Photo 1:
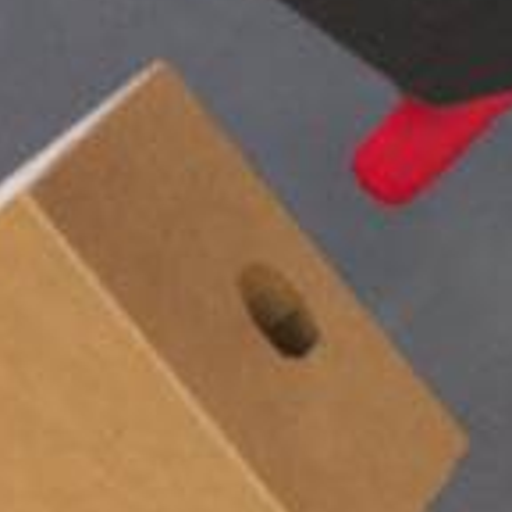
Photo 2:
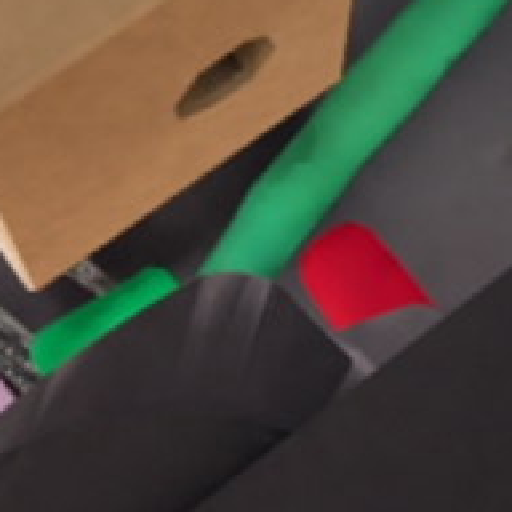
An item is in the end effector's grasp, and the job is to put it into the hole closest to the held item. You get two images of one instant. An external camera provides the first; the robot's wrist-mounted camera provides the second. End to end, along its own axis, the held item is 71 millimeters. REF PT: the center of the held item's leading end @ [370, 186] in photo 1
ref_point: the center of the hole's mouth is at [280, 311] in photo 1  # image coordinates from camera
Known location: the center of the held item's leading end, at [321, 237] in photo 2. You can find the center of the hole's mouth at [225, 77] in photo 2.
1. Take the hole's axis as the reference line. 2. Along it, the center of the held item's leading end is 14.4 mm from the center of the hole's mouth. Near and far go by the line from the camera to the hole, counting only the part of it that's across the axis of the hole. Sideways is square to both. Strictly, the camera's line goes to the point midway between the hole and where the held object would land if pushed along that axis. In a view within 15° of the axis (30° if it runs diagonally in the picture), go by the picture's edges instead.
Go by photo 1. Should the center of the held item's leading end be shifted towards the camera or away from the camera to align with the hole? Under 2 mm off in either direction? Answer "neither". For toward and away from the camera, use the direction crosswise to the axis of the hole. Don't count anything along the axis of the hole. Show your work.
Photo 1: leading end at [370, 186], hole at [280, 311]
Photo 2: leading end at [321, 237], hole at [225, 77]
Let g be the gap along the axis, d the offset away from photo 1's camera, and s the offset downward in photo 1
s ≈ -3.8 mm
In photo 1 it looks 11.3 mm out along the axis: 0.88 g + 0.48 d = 11.3
In photo 2 it looks -1.5 mm across the axis (right is positive): 0.95 d - 0.31 s = -1.5
Solving: g = 14.4 mm, d = -2.8 mm
So: Away

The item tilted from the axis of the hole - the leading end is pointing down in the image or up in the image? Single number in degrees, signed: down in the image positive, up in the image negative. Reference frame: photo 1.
5

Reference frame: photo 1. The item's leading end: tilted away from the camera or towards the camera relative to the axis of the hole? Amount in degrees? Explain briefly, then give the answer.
If it were straight, the item would be seen about 64° from end-on
It's seen about 60° from end-on
Its back end leans 64 - 60 = 4° towards the camera, so its leading end points away from the camera
So: 4° away
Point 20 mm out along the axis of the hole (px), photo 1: [466, 177]
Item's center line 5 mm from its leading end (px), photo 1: [413, 147]
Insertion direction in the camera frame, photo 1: [-0.71, 0.49, 0.51]
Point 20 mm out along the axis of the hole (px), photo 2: [395, 297]
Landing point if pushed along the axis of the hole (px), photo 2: [197, 76]
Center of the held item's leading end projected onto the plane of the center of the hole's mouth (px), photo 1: [238, 283]
